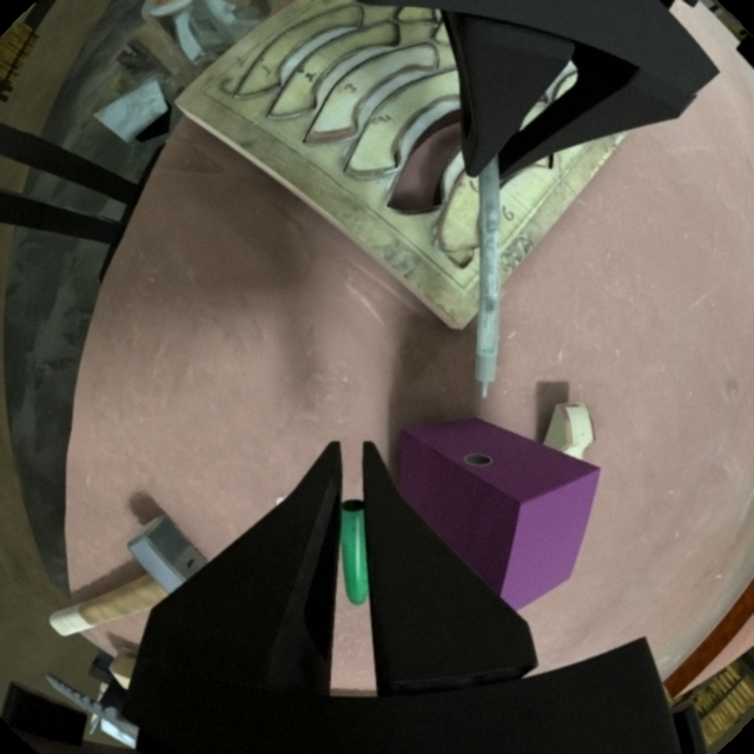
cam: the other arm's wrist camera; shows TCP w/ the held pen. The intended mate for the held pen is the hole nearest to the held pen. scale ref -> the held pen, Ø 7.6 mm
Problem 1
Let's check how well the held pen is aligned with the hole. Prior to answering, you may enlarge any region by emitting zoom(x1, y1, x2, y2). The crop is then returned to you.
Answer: zoom(320, 290, 550, 520)
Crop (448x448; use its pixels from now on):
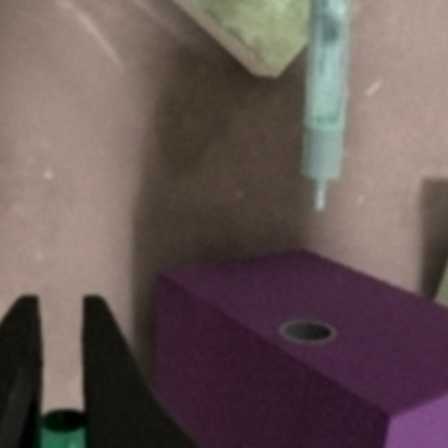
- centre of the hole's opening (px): [307, 331]
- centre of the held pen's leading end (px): [317, 209]
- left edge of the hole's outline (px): [283, 329]
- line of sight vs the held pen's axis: 71°
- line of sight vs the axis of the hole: 67°
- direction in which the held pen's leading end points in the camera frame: [0.01, 0.96, 0.28]
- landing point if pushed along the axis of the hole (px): [308, 331]
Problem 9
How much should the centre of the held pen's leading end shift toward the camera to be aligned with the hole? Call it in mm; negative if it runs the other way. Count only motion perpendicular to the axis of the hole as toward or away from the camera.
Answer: 0.1
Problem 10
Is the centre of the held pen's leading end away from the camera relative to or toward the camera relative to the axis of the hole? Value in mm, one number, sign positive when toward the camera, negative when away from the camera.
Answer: -0.1
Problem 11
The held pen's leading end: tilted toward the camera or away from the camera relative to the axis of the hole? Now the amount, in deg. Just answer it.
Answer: away, 6°
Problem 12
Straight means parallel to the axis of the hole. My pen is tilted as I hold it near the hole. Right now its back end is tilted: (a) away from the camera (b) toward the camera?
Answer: b
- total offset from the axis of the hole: 0.2 mm
